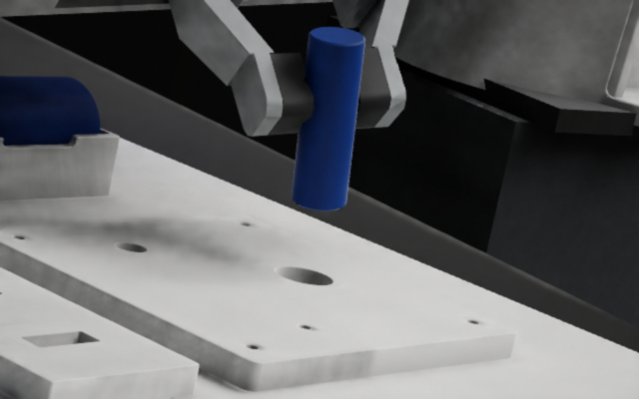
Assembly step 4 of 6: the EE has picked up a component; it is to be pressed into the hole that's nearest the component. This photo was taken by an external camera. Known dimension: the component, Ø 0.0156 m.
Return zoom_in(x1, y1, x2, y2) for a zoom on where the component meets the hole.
zoom_in(90, 20, 440, 370)
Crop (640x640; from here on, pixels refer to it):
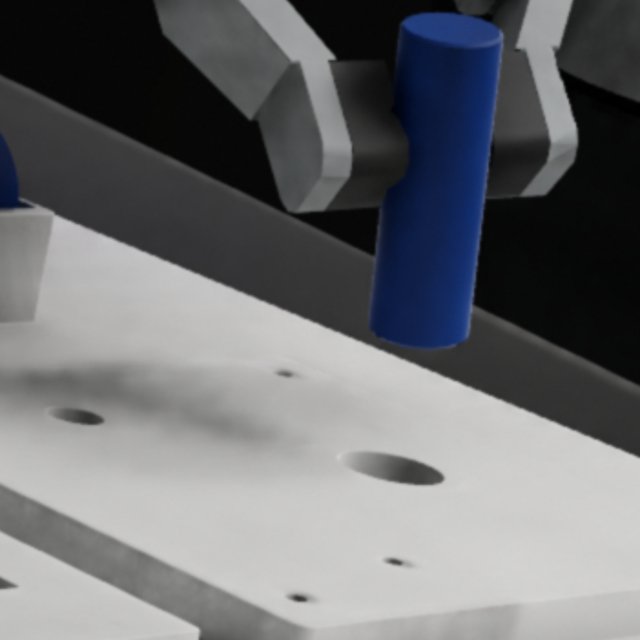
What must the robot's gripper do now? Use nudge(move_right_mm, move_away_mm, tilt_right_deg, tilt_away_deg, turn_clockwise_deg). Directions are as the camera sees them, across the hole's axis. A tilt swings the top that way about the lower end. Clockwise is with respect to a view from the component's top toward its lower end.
nudge(0.3, -0.4, 5, 9, 0)
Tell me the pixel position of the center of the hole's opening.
[391, 467]
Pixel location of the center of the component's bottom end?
[417, 331]
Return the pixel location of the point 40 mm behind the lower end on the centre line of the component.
[445, 85]
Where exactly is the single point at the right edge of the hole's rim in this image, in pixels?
[444, 478]
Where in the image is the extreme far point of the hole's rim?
[393, 454]
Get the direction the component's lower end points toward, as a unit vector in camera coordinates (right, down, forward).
[-0.10, 0.93, 0.36]
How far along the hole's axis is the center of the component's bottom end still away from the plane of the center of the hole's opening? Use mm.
21.9 mm
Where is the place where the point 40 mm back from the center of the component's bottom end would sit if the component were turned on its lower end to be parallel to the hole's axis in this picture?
[470, 79]
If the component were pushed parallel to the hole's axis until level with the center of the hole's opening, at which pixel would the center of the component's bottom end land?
[389, 466]
